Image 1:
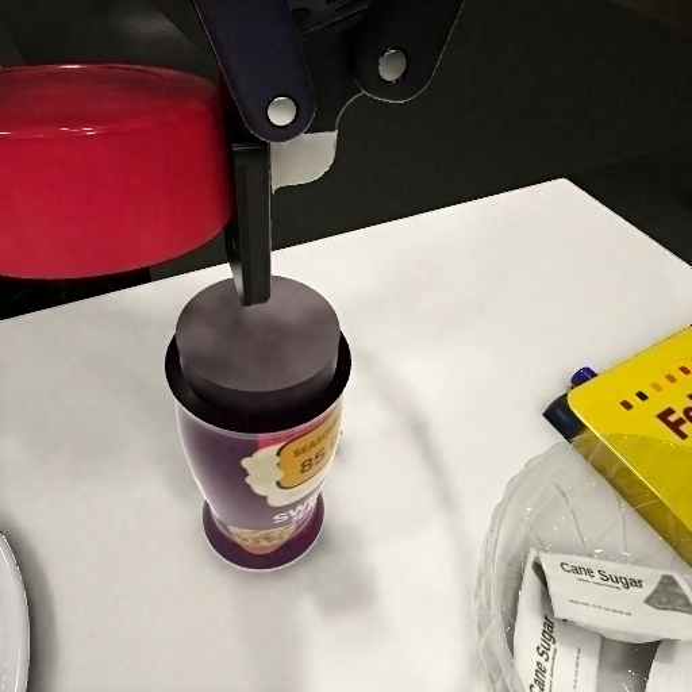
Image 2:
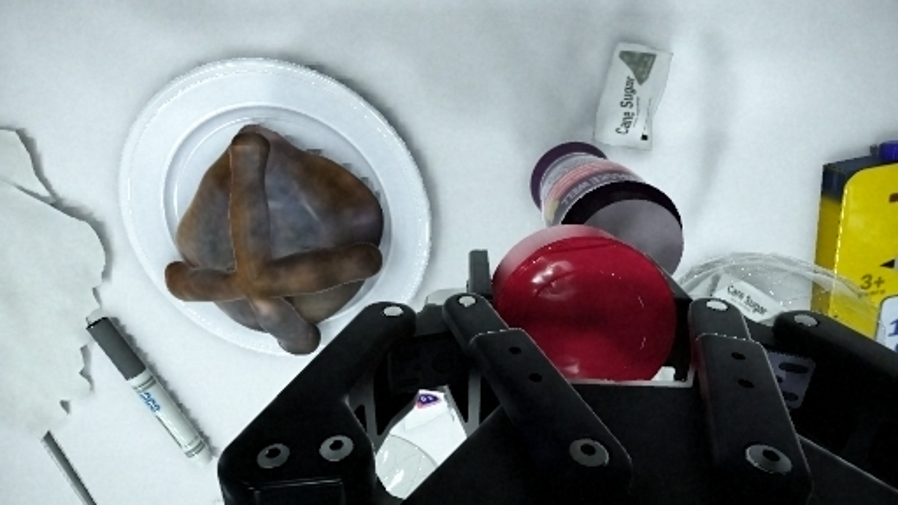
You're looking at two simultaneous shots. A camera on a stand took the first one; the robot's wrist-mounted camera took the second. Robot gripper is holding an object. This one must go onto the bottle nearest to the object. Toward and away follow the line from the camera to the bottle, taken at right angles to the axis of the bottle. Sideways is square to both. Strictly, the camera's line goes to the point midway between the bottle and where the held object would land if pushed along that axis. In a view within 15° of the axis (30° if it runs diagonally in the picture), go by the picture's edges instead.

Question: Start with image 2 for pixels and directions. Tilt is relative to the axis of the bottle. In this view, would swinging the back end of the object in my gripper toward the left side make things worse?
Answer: No

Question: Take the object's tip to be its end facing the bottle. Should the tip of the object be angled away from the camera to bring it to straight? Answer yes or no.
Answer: no

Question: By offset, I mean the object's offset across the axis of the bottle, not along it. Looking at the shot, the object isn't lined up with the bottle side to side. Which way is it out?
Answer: Left

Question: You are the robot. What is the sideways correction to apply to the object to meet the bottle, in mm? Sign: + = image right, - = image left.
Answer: +25.9 mm

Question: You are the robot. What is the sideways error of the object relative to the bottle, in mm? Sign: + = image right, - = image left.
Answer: -25.9 mm
